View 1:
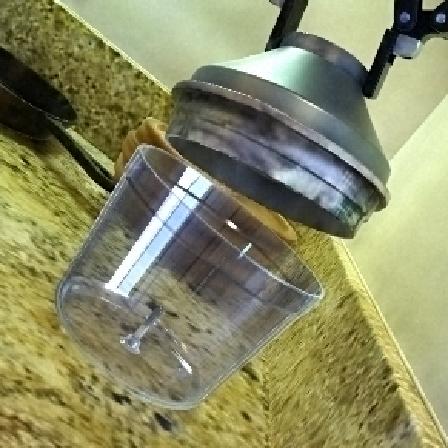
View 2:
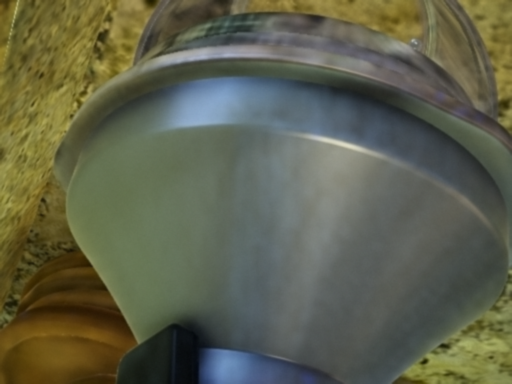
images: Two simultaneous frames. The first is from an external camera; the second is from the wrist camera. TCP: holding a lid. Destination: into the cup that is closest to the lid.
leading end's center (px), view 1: (258, 189)
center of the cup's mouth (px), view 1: (233, 219)
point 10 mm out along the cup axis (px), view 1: (244, 206)
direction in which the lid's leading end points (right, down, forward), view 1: [-0.47, 0.88, -0.07]
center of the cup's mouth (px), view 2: (301, 131)
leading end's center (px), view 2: (293, 163)
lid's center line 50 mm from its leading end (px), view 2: (269, 298)
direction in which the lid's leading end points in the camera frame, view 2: [0.18, -0.80, 0.57]
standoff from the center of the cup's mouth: 22.5 mm
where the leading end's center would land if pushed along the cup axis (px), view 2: (302, 131)
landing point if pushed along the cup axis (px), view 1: (233, 219)
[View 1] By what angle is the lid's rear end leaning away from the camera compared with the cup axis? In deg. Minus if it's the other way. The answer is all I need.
15
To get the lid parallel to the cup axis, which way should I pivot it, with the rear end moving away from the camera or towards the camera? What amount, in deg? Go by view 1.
towards, 15 degrees
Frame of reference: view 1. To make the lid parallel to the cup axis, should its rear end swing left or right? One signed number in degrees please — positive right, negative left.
11
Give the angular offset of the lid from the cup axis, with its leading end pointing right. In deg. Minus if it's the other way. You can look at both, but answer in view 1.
11
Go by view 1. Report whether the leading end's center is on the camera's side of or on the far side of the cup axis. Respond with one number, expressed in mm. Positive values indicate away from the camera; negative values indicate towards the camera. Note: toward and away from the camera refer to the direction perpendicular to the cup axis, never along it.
-0.4
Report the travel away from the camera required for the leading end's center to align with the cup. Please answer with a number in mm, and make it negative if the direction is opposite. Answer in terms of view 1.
0.4
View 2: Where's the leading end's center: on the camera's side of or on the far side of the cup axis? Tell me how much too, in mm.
camera's side, 0.3 mm
